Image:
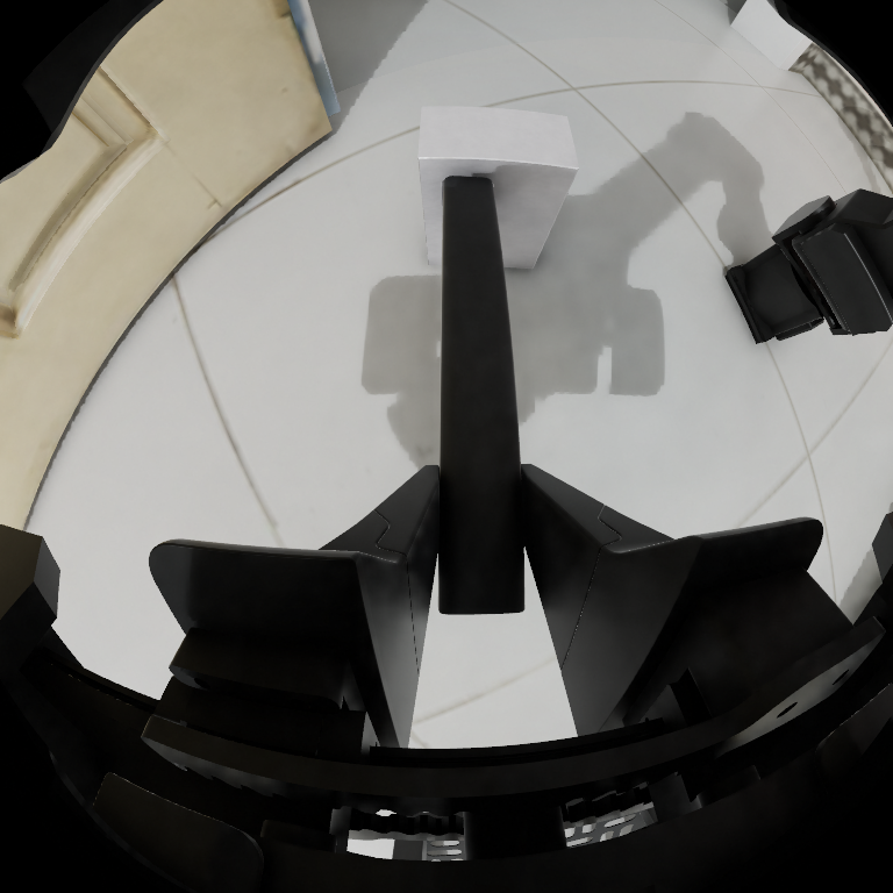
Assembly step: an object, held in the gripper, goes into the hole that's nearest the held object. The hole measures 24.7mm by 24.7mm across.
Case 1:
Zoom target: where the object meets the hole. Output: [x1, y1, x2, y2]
[310, 70, 590, 350]
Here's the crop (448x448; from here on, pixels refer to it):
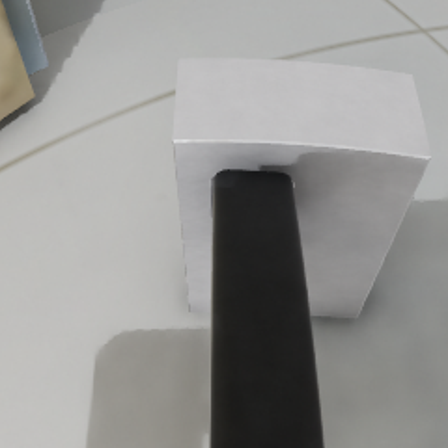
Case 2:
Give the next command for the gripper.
Tilt the object's back end 17 degrees away from the camera, pivoting on its leading end. Shift the object 5.6 mm away from the camera. Then guide it straight in.
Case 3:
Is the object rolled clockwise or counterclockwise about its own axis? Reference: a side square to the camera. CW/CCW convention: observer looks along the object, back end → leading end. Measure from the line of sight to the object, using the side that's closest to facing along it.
Clockwise
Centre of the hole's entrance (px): (250, 199)
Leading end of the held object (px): (251, 199)
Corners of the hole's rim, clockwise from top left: (209, 174), (295, 176), (287, 223), (210, 221)
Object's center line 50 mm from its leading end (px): (257, 312)
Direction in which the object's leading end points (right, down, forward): [0.00, -0.95, 0.32]
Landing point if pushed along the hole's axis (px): (251, 188)
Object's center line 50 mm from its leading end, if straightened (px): (252, 345)
